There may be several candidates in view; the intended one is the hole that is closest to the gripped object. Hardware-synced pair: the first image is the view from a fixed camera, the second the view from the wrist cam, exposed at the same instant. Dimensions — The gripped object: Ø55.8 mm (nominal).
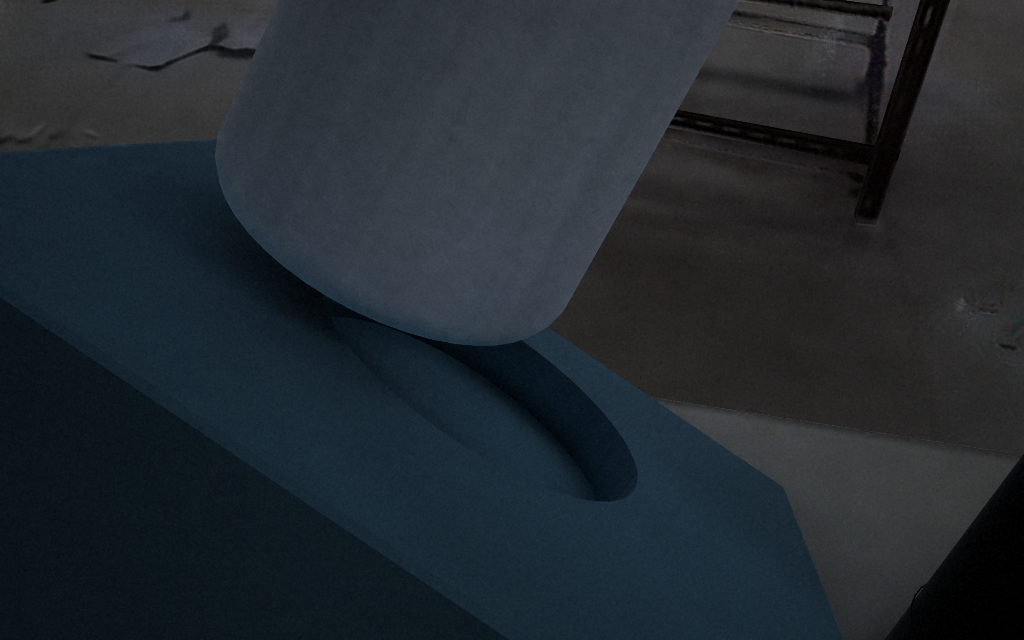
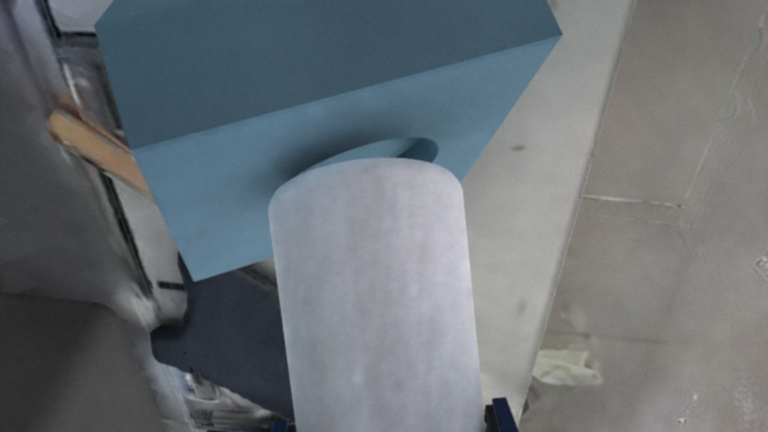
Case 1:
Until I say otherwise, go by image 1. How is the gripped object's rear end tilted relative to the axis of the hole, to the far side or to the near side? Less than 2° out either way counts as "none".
Near side

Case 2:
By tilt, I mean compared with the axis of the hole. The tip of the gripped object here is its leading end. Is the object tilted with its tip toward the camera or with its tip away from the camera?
It's tilted 13.9° with its tip away from the camera.
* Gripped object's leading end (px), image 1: (391, 231)
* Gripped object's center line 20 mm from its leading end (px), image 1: (449, 118)

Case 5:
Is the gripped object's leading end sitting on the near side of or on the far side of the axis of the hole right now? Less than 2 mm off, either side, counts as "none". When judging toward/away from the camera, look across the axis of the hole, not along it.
Near side

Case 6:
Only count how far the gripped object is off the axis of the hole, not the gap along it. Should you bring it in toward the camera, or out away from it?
Out away from it
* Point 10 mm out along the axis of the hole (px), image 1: (520, 324)
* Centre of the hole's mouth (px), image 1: (486, 374)
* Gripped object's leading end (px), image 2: (364, 191)
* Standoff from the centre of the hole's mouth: 12 mm
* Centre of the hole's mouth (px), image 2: (355, 180)
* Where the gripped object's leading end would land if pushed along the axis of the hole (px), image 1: (352, 294)

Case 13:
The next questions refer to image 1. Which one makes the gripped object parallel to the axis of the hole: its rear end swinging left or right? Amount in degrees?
2.9° right

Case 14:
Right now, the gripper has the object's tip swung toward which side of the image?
Right
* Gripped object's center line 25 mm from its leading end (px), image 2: (373, 274)
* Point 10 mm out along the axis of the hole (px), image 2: (365, 208)
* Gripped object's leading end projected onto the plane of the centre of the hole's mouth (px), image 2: (351, 155)
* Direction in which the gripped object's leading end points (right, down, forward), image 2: [-0.11, -0.94, 0.32]
